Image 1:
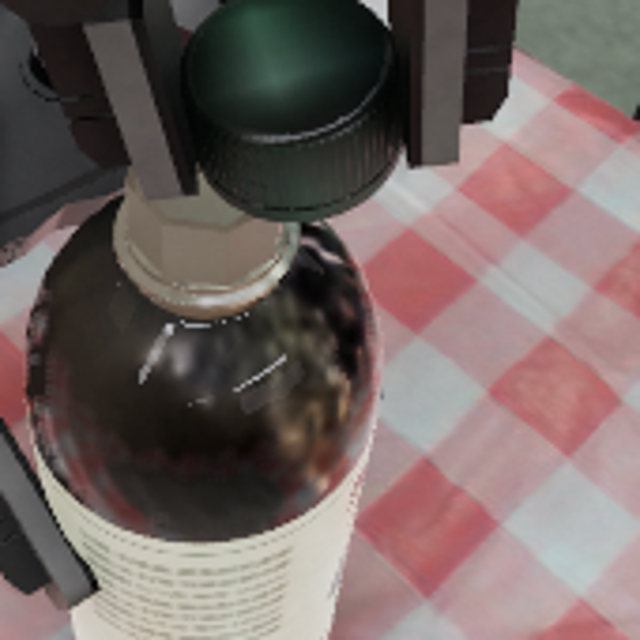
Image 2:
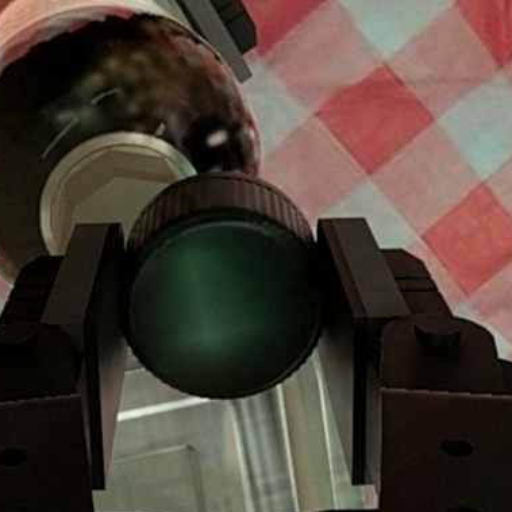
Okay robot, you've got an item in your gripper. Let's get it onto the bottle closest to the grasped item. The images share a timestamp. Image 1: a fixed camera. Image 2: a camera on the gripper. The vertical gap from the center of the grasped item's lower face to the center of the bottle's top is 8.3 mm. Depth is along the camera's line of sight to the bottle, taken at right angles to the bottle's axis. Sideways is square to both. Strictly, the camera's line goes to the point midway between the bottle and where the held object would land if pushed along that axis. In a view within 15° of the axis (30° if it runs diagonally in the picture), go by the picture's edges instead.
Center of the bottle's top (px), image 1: x=208, y=168
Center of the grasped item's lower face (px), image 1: x=300, y=138
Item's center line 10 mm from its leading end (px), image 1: x=293, y=94
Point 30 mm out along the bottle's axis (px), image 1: x=210, y=18
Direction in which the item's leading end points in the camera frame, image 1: [0.02, 0.56, 0.83]
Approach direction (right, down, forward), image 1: [-0.13, 0.62, 0.77]
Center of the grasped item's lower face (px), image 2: x=221, y=262
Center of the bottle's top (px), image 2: x=132, y=240
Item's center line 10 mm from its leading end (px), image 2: x=222, y=288
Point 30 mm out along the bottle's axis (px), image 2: x=154, y=309
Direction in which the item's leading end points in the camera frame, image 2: [0.00, -0.27, 0.96]
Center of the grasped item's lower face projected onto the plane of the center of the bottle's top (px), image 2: x=212, y=245
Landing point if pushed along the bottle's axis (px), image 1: x=296, y=175
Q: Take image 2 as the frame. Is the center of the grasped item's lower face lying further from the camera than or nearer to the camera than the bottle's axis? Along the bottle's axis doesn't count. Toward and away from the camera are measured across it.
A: Further
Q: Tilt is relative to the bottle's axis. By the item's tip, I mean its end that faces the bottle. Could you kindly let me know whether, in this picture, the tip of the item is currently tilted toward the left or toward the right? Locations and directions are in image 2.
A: The tip is tilted toward the right.
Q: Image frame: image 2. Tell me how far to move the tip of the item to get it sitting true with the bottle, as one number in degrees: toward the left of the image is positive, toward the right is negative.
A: 9.7°
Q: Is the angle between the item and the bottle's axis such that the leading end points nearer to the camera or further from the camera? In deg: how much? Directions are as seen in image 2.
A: 0.0°
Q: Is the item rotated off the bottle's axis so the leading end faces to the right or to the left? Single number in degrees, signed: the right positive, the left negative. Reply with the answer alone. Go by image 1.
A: 8.7
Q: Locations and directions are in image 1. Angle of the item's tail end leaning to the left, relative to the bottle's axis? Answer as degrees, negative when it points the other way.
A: 8.7
